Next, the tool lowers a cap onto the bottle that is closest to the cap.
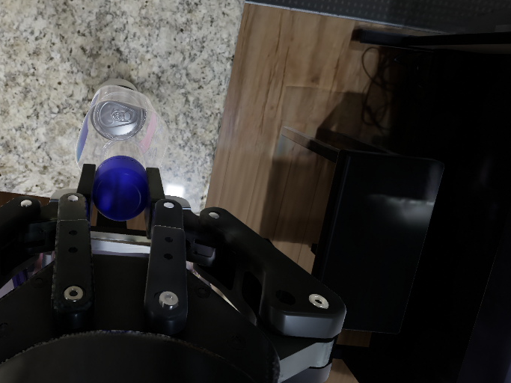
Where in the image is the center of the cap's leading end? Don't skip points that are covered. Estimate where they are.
[120, 180]
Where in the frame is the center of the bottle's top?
[125, 171]
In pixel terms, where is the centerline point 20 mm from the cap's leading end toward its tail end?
[120, 197]
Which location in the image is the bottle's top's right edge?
[146, 169]
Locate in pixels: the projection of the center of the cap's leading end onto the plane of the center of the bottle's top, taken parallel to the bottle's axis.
[120, 174]
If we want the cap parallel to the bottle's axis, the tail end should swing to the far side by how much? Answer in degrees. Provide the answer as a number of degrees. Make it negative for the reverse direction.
-3
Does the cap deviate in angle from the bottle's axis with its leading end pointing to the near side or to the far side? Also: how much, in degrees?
Near side, 3 deg
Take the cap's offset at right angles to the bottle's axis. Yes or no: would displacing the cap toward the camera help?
Yes
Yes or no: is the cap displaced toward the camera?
No
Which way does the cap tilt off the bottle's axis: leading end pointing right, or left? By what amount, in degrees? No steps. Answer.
Right, 2 deg
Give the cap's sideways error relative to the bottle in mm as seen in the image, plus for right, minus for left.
-3 mm
